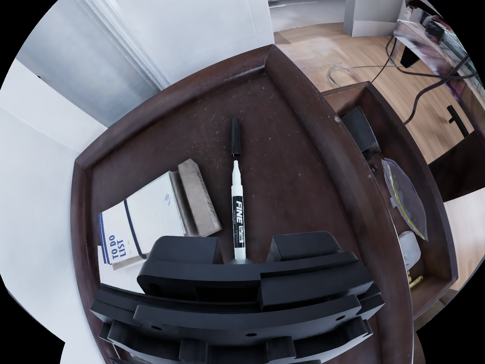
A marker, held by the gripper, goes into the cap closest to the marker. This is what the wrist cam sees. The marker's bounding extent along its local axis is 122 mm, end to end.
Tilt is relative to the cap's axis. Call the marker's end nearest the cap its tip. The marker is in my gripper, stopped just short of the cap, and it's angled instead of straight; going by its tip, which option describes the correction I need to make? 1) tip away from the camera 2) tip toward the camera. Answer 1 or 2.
2
